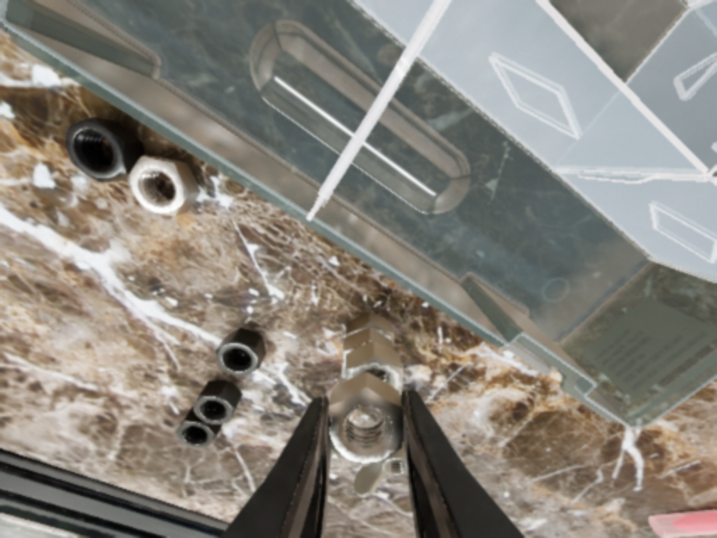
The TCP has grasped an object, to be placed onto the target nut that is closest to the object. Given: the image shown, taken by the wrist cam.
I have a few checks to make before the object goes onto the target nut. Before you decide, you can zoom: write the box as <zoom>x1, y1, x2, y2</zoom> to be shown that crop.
<zoom>270, 260, 450, 440</zoom>
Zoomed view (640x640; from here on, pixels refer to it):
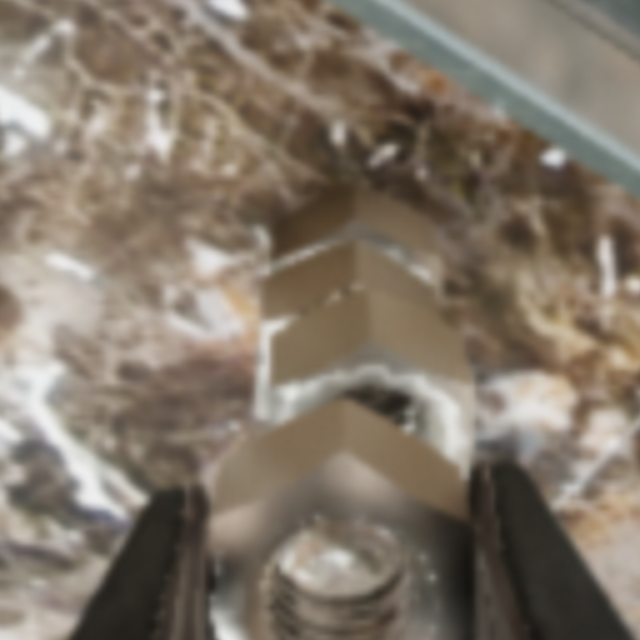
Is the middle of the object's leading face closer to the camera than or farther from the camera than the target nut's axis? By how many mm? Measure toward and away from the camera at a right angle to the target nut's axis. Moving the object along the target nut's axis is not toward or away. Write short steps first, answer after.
Leading end at (338, 521), target nut at (370, 444)
Gap along the axis ≈ 14.5 mm
Pushed straight on, it lands at (333, 416)
Its miss has a component of 30.2 px closer to the camera
Scale that way ≈ 6.89 px/mm
Offset = 30.2 / 6.89 = 4.4 mm
Answer: closer, 4.4 mm
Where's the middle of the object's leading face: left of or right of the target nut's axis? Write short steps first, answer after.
Leading end at (338, 521), target nut at (370, 444)
Gap along the axis ≈ 14.5 mm
Pushed straight on, it lands at (333, 416)
Its miss has a component of 35.2 px left
Scale that way ≈ 8.76 px/mm
Offset = 35.2 / 8.76 = 4.0 mm
Answer: left
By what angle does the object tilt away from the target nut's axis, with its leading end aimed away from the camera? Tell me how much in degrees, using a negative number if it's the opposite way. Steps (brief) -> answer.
If it were straight, the object would be seen about 47° from end-on
It's seen about 33° from end-on
Its tail end leans 47 - 33 = 14° closer to the camera, so its leading end points farther from the camera
Answer: 14
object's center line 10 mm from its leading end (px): (340, 587)
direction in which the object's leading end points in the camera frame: [0.01, -0.11, 0.99]
